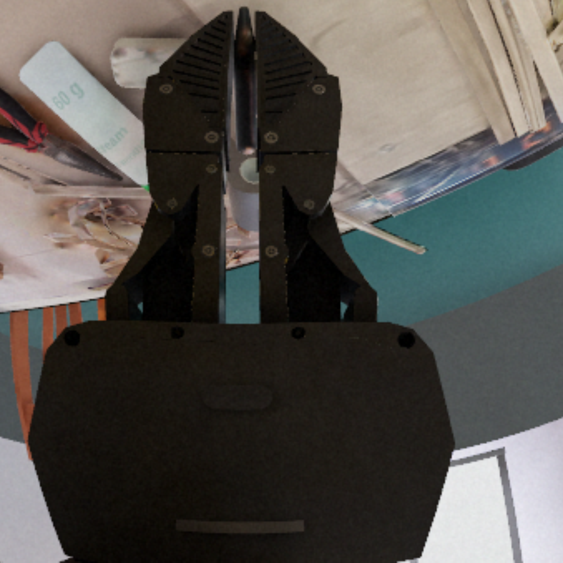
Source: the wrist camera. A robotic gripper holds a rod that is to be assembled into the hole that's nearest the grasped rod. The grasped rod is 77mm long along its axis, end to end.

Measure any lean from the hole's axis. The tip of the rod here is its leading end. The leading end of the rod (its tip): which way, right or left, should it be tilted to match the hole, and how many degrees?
Right, 2°
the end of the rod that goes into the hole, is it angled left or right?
left
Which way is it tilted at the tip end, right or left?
left
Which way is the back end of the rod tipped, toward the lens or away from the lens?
Away from the lens
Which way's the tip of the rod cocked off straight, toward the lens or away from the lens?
Toward
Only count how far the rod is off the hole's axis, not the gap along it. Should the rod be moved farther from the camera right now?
Yes
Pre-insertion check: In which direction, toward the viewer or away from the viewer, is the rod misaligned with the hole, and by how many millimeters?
Toward the viewer, 8.4 mm
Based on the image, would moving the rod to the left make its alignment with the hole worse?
Yes
